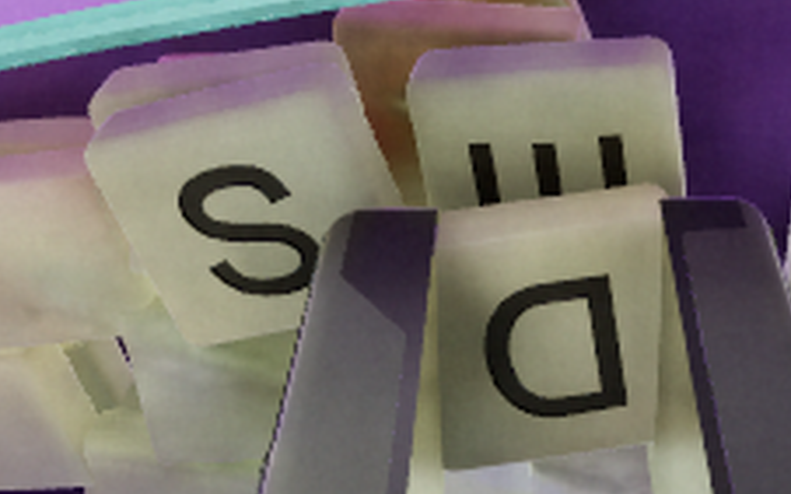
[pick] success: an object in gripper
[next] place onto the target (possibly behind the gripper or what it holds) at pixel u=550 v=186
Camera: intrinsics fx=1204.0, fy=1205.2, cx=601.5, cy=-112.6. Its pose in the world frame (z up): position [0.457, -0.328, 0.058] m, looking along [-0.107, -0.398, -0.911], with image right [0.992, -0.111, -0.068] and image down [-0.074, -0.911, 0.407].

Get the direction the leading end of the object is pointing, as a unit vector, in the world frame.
[-0.14, -0.08, -0.99]

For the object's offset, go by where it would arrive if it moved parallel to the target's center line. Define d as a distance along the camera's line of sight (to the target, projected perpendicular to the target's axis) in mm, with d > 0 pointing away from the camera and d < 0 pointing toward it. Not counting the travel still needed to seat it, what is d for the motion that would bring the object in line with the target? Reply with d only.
-7.4

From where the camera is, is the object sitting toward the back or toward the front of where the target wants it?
back

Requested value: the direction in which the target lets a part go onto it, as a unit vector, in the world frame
[0.00, 0.00, -1.00]

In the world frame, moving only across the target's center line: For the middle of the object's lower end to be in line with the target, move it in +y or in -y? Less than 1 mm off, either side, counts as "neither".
+y

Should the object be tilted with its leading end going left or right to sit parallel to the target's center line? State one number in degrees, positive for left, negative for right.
-7

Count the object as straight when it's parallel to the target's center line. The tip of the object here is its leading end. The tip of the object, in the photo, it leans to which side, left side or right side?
left

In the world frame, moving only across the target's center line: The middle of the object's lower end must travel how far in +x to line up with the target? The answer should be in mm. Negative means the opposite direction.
+0.6

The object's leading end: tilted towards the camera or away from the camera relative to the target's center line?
away

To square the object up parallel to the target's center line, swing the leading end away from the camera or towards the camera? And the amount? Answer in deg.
towards, 6°

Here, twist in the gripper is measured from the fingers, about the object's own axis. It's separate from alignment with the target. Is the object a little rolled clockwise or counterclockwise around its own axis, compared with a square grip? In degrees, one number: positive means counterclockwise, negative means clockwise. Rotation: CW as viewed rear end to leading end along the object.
+8
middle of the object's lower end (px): (549, 308)
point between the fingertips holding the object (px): (551, 321)
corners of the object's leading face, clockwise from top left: (394, 214), (666, 176), (692, 395), (439, 431)
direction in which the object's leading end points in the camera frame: [-0.06, -0.32, 0.95]
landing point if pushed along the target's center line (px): (555, 268)
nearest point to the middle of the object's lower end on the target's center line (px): (543, 224)
